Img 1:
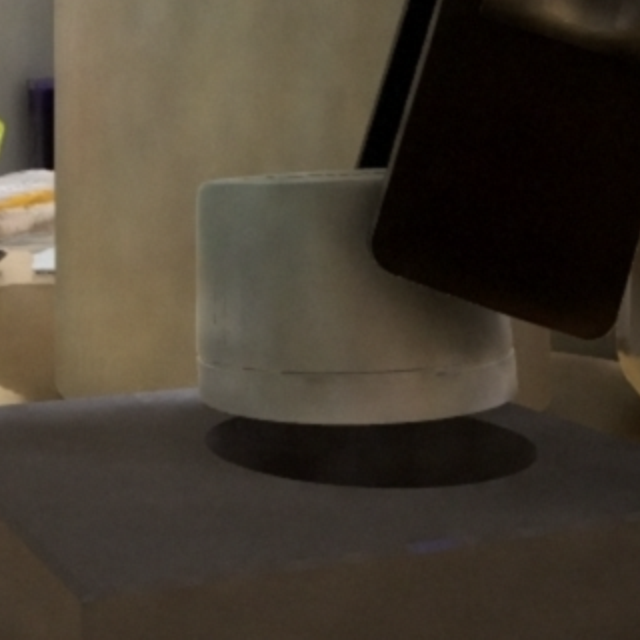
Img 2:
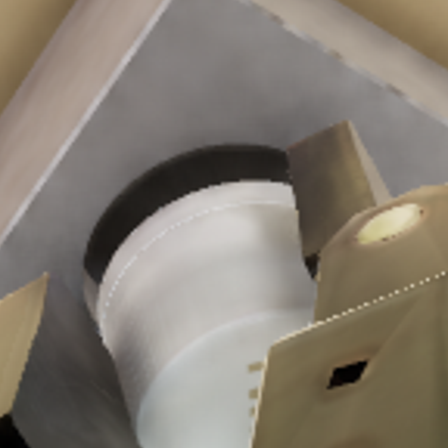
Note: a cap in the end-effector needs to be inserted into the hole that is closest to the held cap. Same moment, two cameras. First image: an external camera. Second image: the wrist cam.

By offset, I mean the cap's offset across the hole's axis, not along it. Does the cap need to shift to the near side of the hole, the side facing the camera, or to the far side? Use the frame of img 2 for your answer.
near

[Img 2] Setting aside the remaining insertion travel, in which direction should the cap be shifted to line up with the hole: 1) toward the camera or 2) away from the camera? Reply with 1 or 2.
1

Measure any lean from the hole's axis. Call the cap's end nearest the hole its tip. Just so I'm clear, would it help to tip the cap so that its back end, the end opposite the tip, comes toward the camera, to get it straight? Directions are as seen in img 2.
Yes
